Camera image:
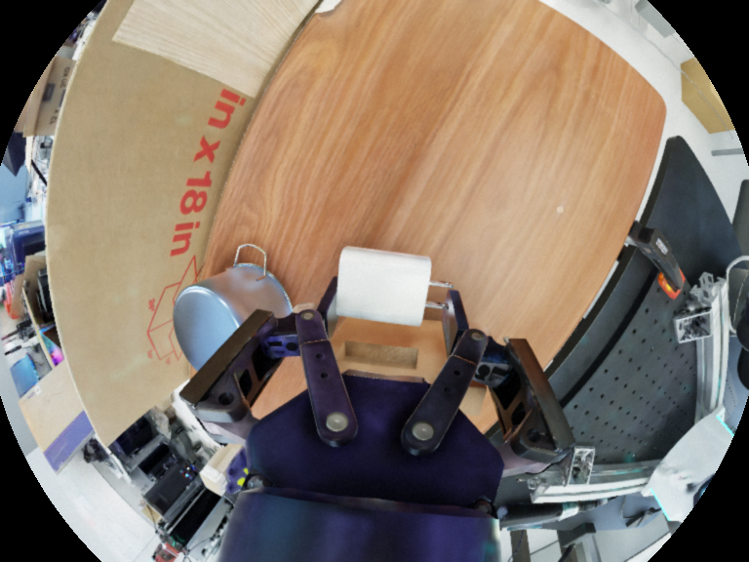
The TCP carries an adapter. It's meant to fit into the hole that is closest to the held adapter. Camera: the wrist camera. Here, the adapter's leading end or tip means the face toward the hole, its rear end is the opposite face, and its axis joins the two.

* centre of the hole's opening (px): (377, 354)
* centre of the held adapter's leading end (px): (378, 317)
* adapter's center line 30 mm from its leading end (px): (385, 267)
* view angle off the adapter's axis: 67°
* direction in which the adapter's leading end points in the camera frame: [-0.11, 0.96, 0.27]
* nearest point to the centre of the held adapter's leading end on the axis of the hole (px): (378, 319)
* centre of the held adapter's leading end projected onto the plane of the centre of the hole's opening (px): (377, 352)
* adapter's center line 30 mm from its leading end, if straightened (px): (380, 267)
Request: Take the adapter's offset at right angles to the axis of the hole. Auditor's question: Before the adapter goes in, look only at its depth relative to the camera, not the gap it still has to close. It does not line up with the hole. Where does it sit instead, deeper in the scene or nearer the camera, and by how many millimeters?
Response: Deeper in the scene, 2.0 mm
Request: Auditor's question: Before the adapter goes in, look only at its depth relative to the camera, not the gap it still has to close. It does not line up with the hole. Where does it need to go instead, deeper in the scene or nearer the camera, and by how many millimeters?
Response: Nearer the camera, 2.0 mm
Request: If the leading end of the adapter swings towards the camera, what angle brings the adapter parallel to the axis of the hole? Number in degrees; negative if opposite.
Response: 0
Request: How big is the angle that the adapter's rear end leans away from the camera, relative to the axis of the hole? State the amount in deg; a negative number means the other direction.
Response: 0
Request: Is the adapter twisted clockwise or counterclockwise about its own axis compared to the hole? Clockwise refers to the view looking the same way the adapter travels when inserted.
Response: counterclockwise
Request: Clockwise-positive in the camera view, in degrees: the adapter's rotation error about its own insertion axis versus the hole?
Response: -6°
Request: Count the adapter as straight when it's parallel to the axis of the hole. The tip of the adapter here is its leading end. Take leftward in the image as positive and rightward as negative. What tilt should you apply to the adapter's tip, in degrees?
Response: -5°
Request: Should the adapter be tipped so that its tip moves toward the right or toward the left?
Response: Its tip should move toward the right.
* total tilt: 5°
